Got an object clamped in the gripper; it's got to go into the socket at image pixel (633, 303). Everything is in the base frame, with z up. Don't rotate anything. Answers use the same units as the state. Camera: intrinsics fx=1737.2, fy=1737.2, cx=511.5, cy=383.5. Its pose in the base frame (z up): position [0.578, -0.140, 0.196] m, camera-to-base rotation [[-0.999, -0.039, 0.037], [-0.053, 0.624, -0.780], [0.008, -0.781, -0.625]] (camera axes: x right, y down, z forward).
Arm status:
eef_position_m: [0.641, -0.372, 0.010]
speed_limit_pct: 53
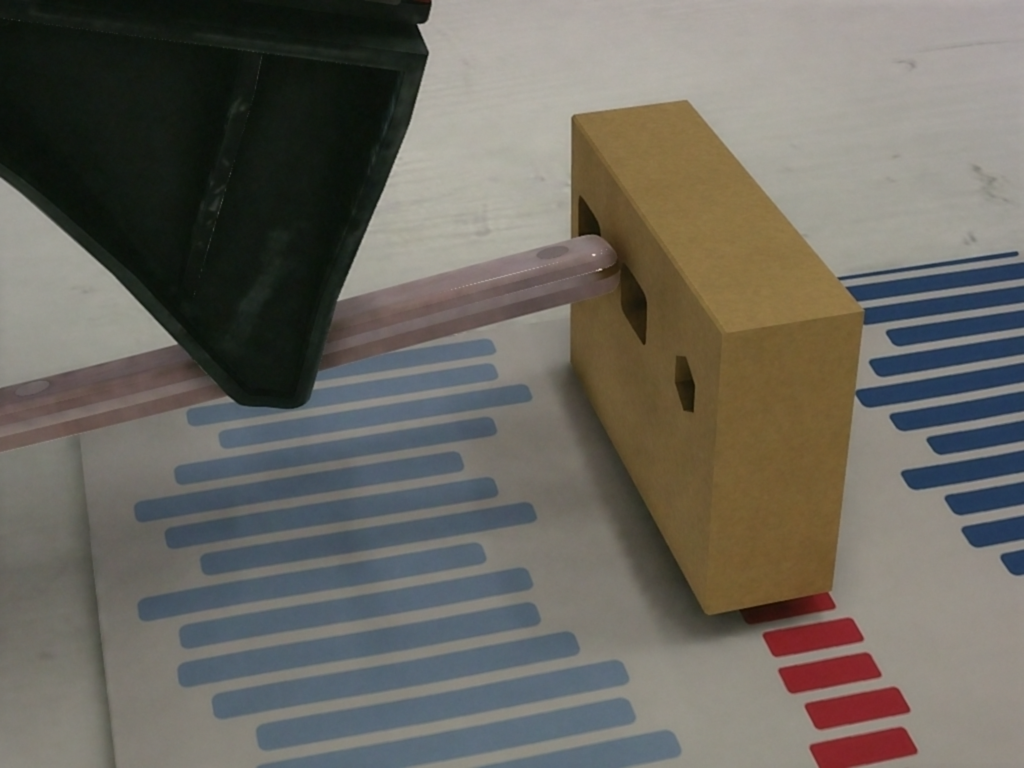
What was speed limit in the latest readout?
53%
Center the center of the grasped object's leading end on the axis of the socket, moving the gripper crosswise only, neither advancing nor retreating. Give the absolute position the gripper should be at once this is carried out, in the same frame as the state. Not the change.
[0.638, -0.364, 0.006]
